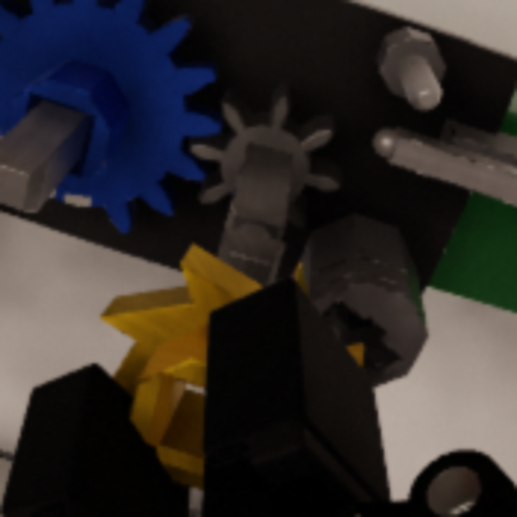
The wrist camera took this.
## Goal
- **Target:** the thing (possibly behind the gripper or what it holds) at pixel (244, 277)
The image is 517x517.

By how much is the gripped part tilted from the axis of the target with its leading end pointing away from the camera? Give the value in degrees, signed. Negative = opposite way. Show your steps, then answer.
If it were straight, the gripped part would be seen about 39° from end-on
It's seen about 32° from end-on
Its tail end leans 39 - 32 = 7° closer to the camera, so its leading end points farther from the camera
So: +7
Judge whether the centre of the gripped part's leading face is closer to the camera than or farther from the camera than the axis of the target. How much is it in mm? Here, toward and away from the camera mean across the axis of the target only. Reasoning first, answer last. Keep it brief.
Leading end at (231, 365), target at (244, 277)
Gap along the axis ≈ 10.5 mm
Pushed straight on, it lands at (240, 315)
Its miss has a component of 38.1 px farther from the camera
Scale that way ≈ 6.53 px/mm
Offset = 38.1 / 6.53 = 5.8 mm
So: farther, 5.8 mm
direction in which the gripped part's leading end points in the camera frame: [0.23, -0.25, 0.94]
